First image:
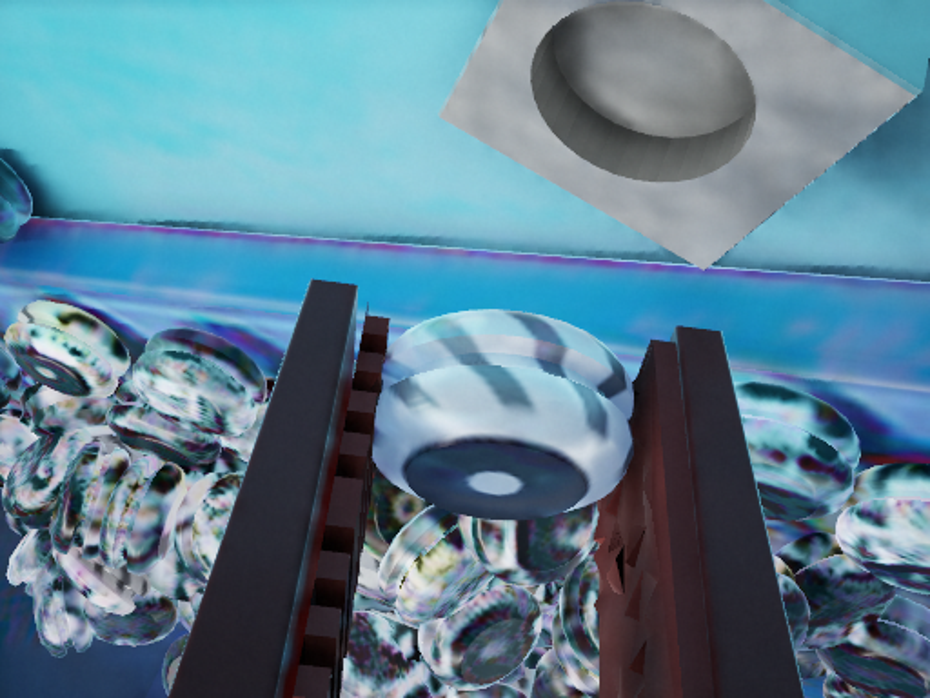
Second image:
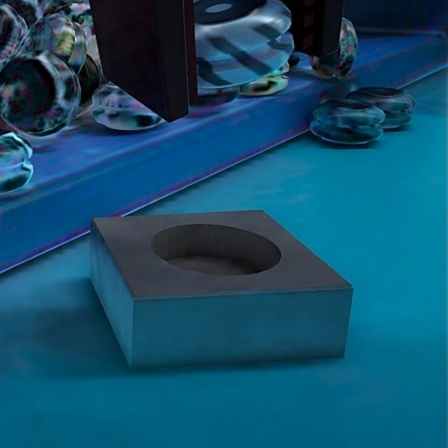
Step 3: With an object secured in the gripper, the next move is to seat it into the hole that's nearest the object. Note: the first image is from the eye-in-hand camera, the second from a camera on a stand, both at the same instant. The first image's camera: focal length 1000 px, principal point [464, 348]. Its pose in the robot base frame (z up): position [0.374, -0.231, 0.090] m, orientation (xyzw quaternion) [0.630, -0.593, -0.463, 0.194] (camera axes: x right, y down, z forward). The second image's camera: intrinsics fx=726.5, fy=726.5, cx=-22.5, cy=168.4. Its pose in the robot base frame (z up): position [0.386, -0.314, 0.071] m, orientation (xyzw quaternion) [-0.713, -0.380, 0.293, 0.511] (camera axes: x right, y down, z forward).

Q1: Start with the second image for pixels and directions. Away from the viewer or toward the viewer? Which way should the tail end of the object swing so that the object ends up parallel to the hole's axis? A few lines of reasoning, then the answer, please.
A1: If it were straight, the object would be seen about 80° from end-on
It's seen about 69° from end-on
Its tail end leans 80 - 69 = 11° toward the viewer, so its leading end points away from the viewer
Answer: Away

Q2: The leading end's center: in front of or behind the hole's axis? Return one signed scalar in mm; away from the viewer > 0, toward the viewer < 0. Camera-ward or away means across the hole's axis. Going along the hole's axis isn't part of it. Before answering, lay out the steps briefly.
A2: The second image: leading end at [227, 72], hole at [214, 247]
The first image: leading end at [505, 360], hole at [639, 99]
Let g be the gap along the axis, d the offset away from the second image's camera, and s the offset to the right in the second image
s ≈ 0.0 mm
In the second image it looks 31.3 mm out along the axis: 0.92 g + 0.4 d = 31.3
In the first image it looks -2.5 mm across the axis (right is positive): -0.58 d - 0.81 s = -2.5
Solving: g = 32.1 mm, d = 4.3 mm
Answer: 4.3

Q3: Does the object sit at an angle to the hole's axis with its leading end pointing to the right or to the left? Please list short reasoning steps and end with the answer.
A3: Leading end at [227, 72]
10 mm back along its center line: [220, 18]
If it were straight, that would be at [231, 15]
The difference has a component of 11.5 px to the left
At about 6.06 px/mm, that's 11.5 / 6.06 = 1.9 mm
Its tail end leans asin(1.9 / 10) = 11° that way, so its leading end points to the right
Answer: Right
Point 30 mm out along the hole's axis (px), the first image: [546, 331]
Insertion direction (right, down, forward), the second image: [0.03, 0.95, 0.31]
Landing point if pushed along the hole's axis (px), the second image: [215, 238]
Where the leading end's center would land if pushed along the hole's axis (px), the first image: [608, 114]

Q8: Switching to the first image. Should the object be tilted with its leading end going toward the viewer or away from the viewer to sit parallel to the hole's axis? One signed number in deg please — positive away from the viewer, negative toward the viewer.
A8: -3

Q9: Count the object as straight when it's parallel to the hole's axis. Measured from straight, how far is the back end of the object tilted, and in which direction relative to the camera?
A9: 3°, toward the camera

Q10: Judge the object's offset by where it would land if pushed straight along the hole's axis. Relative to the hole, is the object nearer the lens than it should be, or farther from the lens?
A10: Farther
